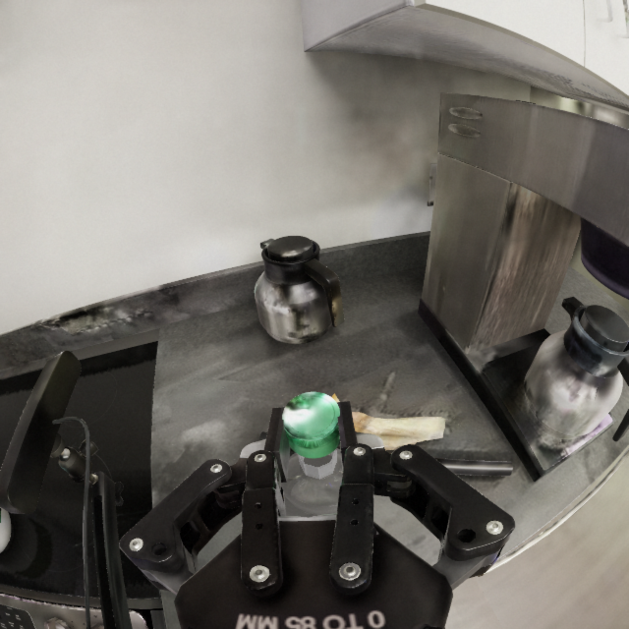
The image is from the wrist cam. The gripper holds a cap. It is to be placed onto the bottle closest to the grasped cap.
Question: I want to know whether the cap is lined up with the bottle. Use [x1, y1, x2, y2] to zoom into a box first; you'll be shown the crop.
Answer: [240, 390, 350, 500]
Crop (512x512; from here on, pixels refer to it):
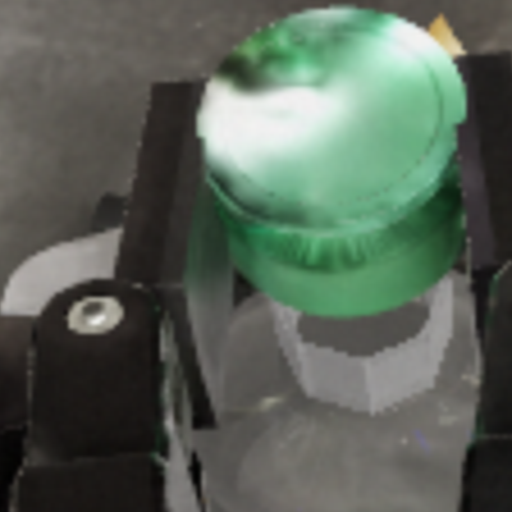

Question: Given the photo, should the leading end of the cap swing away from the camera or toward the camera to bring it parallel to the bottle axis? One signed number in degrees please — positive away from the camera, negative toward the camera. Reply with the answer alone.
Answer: +1

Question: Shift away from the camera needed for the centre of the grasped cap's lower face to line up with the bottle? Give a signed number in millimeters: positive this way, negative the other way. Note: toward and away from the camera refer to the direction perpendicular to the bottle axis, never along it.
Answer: +6.0

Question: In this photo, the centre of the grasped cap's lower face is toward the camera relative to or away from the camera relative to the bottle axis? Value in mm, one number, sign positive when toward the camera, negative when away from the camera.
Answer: +6.0

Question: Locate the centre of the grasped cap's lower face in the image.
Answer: [348, 206]

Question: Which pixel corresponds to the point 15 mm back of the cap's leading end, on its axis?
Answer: [333, 136]

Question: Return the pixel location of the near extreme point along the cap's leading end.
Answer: [361, 318]

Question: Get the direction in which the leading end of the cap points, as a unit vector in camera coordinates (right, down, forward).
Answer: [0.11, 0.79, 0.60]

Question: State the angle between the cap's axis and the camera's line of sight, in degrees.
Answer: 32°

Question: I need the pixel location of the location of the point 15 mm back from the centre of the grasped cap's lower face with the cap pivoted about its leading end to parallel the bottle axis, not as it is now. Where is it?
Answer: [340, 138]

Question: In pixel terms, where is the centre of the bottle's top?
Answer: [360, 287]
